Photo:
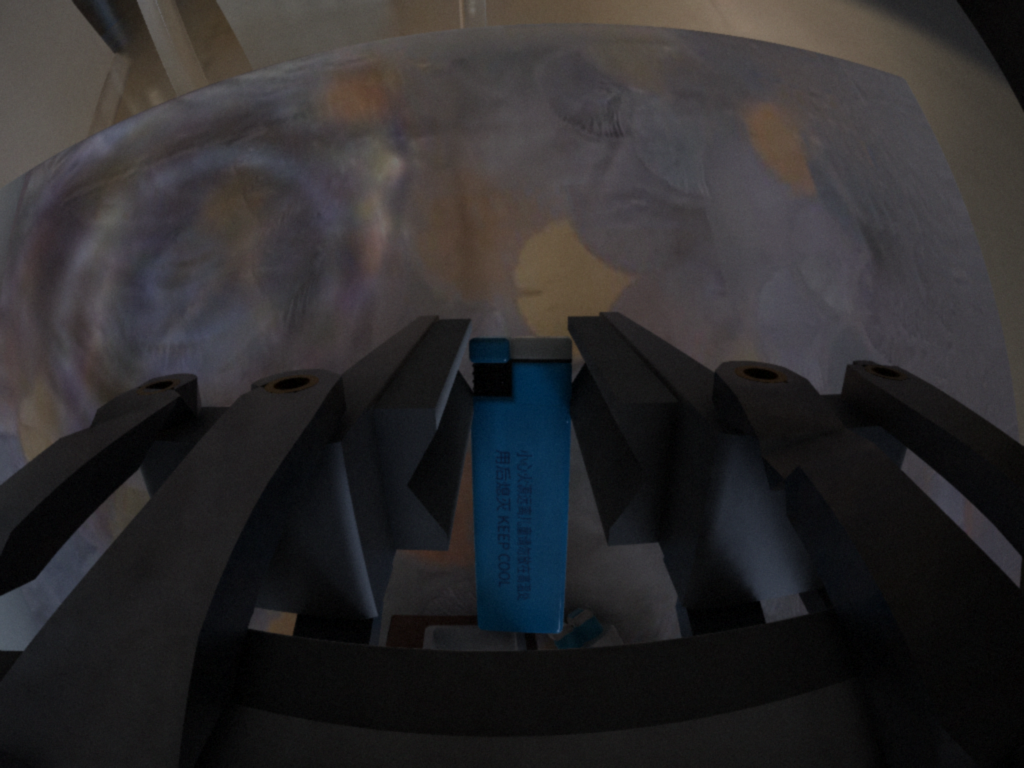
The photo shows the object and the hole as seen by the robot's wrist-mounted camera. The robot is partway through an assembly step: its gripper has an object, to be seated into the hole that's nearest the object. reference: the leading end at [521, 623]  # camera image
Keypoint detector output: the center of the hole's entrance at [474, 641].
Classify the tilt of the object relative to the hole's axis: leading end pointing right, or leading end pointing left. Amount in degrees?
0°
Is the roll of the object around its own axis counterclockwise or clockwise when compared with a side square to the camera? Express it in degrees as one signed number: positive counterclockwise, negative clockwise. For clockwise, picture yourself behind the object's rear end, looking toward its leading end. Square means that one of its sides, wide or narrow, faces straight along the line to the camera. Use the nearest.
-4
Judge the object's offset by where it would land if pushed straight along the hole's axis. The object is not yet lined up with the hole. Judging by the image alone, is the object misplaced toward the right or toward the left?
Toward the right
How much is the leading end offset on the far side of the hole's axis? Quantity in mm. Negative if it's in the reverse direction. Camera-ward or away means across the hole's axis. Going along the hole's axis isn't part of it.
-1
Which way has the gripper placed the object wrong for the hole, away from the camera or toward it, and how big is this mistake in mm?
Toward the camera, 1 mm.
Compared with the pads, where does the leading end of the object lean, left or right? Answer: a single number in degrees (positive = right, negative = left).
-1
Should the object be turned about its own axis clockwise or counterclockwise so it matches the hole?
Counterclockwise
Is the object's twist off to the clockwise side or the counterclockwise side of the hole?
clockwise
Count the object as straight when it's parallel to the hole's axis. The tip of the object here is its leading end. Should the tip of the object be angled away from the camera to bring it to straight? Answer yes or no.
yes
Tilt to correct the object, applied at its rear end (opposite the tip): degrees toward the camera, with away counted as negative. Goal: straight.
4°
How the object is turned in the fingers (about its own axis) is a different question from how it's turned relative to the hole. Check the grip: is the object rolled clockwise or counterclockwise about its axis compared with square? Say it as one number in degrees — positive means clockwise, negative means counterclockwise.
5
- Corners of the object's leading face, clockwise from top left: [482, 609], [562, 613], [562, 635], [477, 632]
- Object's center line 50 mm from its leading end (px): [521, 456]
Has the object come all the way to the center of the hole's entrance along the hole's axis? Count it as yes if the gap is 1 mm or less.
No
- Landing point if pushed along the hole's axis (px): [520, 643]
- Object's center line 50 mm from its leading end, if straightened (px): [523, 461]
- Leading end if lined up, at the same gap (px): [473, 620]
